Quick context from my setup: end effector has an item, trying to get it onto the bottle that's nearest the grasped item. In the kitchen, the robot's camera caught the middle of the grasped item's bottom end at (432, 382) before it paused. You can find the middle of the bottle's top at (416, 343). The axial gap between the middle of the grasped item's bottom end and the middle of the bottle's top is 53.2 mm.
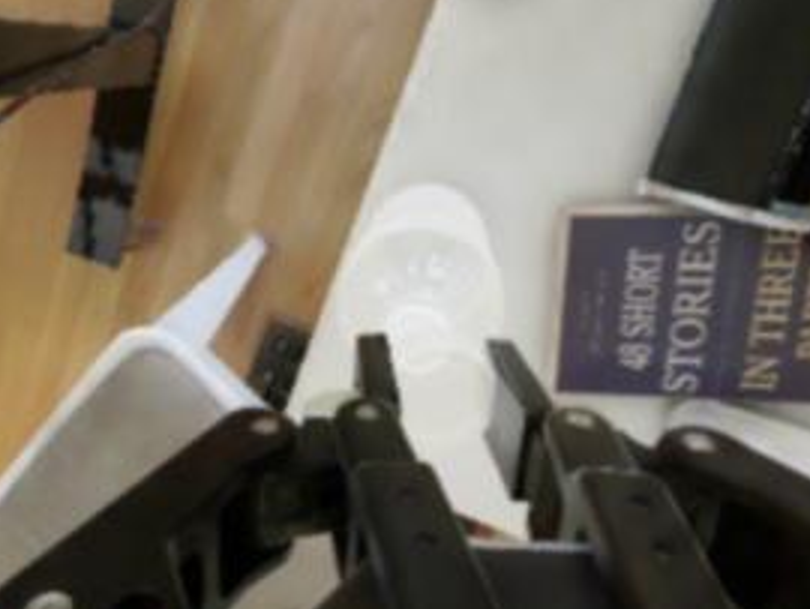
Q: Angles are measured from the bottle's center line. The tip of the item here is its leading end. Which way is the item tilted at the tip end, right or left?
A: Left

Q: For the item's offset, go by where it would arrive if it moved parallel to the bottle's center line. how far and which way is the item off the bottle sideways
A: 4.8 mm right

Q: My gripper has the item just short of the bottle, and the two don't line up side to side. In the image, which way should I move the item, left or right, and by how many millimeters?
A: Left, 4.8 mm

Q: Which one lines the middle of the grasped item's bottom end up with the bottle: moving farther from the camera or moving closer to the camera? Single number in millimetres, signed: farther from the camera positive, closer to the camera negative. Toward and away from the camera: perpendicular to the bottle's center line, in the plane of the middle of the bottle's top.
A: 9.2

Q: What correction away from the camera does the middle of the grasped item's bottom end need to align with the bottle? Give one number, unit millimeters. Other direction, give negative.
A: 9.2
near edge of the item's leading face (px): (435, 328)
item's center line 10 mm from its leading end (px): (439, 399)
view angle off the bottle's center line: 20°
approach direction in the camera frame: [0.17, -0.30, 0.94]
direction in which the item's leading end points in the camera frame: [0.01, -0.29, 0.96]
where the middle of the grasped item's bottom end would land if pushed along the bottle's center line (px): (433, 316)
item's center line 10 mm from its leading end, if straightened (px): (431, 399)
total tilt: 10°
